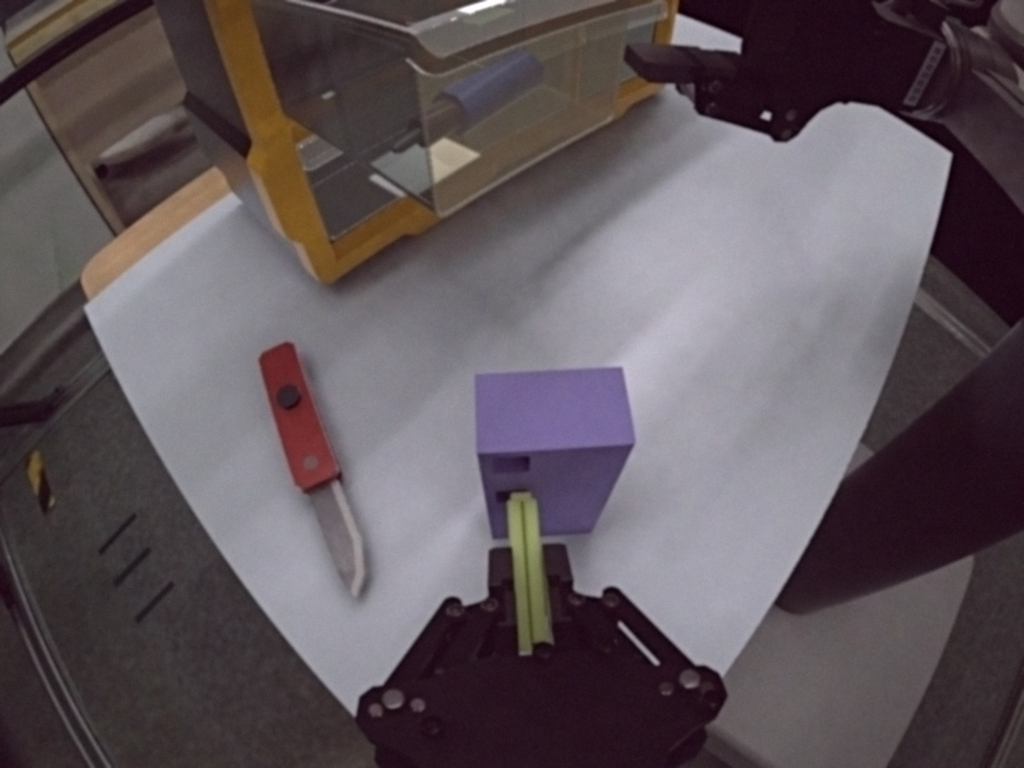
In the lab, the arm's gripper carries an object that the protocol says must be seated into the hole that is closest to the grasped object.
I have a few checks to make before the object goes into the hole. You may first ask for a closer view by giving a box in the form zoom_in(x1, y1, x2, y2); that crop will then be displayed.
zoom_in(420, 440, 630, 650)
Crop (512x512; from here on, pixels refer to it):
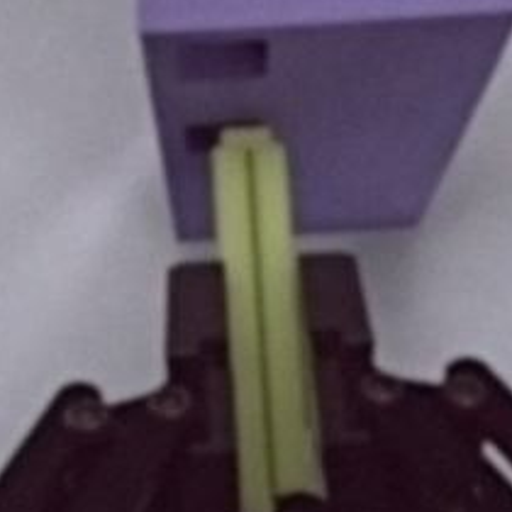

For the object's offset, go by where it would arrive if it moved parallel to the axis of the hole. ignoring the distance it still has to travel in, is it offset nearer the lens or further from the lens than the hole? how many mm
nearer the lens, 7 mm

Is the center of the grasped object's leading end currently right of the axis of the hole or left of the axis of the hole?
right

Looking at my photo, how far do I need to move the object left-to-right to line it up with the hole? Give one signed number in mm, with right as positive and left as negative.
-3 mm

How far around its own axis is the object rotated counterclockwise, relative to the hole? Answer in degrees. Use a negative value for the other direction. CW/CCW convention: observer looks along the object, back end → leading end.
0

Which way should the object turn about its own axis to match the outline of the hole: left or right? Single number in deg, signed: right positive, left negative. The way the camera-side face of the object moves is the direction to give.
0

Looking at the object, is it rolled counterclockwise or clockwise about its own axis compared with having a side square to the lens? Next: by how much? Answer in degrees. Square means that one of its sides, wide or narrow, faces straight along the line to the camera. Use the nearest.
1 deg clockwise

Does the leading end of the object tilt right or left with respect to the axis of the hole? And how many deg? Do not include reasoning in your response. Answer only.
0 deg

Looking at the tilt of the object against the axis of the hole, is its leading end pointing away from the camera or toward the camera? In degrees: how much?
1 deg toward

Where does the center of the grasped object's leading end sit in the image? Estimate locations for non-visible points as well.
(245,136)

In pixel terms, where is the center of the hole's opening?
(224,137)

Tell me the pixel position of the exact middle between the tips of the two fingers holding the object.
(260,279)

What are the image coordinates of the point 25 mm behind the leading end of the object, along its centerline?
(256,302)

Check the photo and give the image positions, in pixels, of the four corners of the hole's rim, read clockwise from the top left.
(182,124), (264,120), (263,149), (186,153)

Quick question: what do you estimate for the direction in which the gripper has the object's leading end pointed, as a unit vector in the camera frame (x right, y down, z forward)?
[-0.06, -0.87, 0.50]

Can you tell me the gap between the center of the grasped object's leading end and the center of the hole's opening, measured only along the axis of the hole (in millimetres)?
2

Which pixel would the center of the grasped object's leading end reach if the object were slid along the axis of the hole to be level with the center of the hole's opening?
(244,121)
